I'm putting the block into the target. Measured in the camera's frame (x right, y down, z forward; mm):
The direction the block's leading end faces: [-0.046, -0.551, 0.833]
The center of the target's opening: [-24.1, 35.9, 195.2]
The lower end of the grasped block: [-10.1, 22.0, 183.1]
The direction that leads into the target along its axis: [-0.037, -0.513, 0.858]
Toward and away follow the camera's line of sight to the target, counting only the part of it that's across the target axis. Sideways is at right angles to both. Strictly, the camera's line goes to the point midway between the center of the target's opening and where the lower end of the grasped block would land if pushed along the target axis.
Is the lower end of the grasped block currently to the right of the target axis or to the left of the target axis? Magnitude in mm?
12 mm right
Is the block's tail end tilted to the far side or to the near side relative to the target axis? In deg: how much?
2.6° to the far side
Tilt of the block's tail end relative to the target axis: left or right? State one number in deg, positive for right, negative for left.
0.7
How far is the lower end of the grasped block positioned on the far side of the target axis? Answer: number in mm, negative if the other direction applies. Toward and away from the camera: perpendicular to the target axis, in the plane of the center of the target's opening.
-19
